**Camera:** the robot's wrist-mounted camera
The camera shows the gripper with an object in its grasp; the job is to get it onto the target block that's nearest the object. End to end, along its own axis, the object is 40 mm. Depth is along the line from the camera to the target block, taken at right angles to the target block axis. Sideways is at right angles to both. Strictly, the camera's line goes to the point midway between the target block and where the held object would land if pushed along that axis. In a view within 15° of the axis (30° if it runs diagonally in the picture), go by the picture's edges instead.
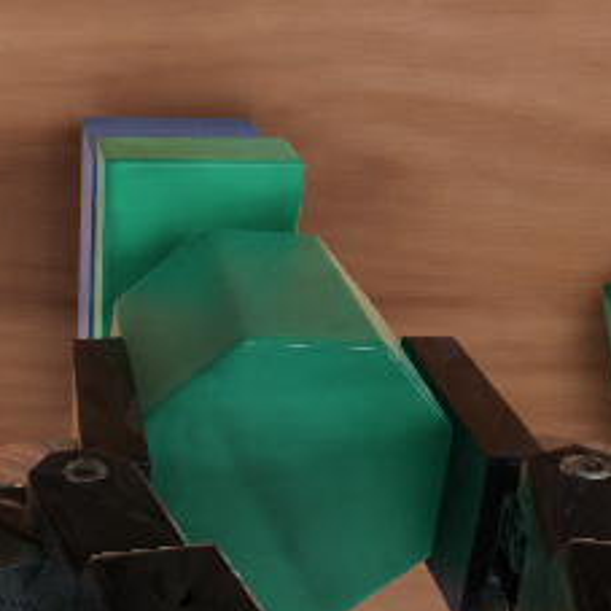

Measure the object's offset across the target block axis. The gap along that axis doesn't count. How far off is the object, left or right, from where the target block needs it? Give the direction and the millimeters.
6.8 mm right
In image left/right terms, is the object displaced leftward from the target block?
No
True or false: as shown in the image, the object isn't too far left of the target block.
True
